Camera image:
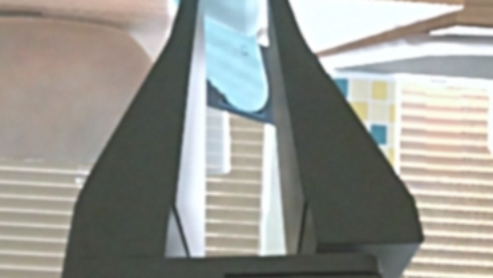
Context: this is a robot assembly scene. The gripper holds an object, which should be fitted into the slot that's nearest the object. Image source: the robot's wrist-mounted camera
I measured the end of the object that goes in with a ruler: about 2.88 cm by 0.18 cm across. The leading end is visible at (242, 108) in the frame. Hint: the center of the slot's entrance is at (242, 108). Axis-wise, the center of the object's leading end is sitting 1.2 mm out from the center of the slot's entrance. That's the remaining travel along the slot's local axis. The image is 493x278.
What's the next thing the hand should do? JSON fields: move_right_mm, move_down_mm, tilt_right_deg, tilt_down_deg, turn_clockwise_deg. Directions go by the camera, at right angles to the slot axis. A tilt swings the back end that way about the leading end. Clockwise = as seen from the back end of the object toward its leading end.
{"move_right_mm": -0.1, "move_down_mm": 0.1, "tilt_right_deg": 2, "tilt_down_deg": 14, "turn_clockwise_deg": -4}
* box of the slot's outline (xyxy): [219, 99, 264, 117]
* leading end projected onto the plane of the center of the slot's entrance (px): (242, 108)
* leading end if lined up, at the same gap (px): (242, 108)
